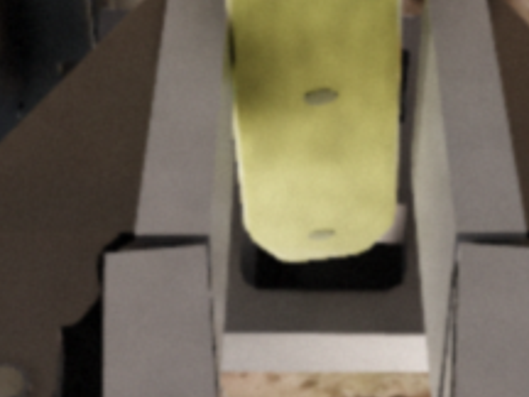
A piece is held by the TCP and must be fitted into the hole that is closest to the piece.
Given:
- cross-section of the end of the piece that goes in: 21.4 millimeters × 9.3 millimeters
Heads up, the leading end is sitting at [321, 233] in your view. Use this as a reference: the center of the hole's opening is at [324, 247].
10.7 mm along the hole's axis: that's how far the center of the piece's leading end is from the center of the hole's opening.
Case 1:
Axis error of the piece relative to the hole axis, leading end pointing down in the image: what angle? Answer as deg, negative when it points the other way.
7

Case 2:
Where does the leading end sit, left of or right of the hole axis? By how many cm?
0.0 cm

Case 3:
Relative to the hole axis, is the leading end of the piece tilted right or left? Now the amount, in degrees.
Left, 1 degree

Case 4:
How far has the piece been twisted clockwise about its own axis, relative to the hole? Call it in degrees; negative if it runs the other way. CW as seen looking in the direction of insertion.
-8

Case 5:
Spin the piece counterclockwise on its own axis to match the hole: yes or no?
No

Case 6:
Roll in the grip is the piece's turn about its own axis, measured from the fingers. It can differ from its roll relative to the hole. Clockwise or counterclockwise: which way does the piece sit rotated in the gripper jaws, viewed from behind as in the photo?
Counterclockwise

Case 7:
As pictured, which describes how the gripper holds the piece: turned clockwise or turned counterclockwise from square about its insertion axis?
It's held turned counterclockwise from square.
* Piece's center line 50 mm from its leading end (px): [318, 93]
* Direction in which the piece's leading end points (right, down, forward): [-0.08, 0.50, 0.86]
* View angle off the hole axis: 12 degrees
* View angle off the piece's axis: 19 degrees
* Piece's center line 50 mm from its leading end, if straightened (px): [311, 143]
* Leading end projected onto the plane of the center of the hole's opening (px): [323, 248]
